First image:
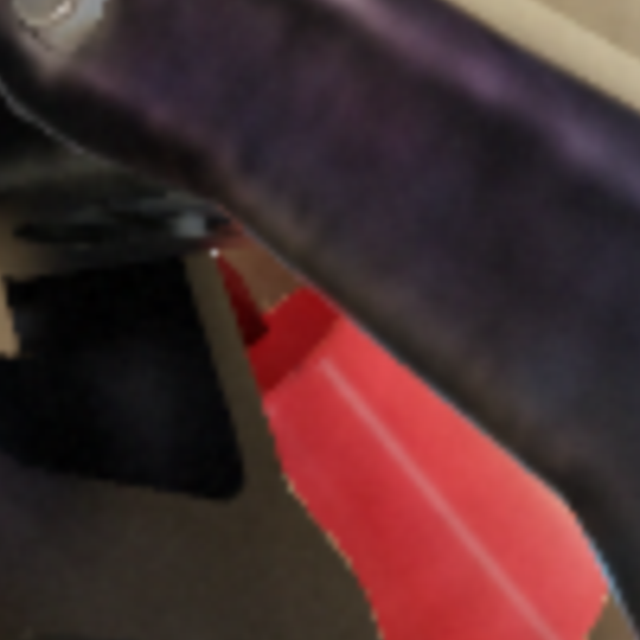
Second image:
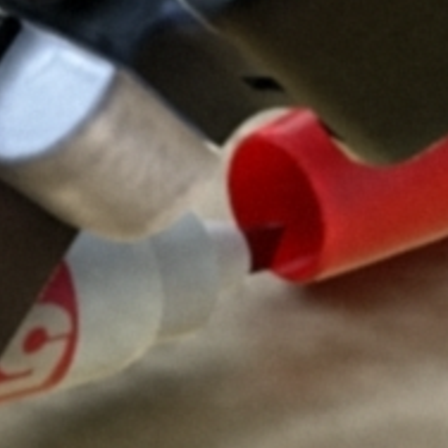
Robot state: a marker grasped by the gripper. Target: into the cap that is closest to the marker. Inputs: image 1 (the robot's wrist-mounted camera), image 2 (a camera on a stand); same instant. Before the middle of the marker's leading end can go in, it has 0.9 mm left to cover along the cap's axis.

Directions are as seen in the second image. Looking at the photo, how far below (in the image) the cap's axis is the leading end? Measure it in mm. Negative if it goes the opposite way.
+2.4

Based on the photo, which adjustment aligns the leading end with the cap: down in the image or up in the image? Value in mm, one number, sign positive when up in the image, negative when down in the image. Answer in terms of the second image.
+2.4

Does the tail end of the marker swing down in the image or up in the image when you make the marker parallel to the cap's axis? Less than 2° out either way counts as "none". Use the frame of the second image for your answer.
down

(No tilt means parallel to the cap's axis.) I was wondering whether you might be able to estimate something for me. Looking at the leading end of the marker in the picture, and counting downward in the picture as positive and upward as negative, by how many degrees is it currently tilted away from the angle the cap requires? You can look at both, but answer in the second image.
+9°

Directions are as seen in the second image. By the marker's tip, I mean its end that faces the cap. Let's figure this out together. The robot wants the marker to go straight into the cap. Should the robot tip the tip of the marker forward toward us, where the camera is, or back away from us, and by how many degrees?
Forward toward us, 4 degrees.

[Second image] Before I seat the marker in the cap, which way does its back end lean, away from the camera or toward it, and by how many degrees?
Toward the camera, by 4 degrees.

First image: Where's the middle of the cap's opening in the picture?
(267, 353)

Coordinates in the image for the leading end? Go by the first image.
(254, 334)

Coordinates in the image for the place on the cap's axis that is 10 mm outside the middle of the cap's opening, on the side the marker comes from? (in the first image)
(168, 233)

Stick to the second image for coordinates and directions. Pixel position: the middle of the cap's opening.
(277, 208)

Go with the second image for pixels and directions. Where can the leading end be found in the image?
(278, 235)

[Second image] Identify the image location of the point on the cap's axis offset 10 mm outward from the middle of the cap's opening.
(198, 242)

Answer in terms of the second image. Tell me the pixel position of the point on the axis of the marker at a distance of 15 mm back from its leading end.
(158, 262)

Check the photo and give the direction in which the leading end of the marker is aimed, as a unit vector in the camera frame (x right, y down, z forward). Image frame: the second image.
[0.75, -0.12, 0.65]

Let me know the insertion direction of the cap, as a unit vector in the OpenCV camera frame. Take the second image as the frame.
[0.74, -0.29, 0.61]

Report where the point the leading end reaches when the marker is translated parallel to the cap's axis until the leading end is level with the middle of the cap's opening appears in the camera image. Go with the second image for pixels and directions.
(285, 232)

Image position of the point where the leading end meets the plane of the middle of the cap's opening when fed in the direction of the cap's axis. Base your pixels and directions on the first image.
(262, 344)

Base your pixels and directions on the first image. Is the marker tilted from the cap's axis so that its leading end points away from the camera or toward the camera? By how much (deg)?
9° away

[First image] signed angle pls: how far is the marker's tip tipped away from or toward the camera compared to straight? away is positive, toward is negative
+9°
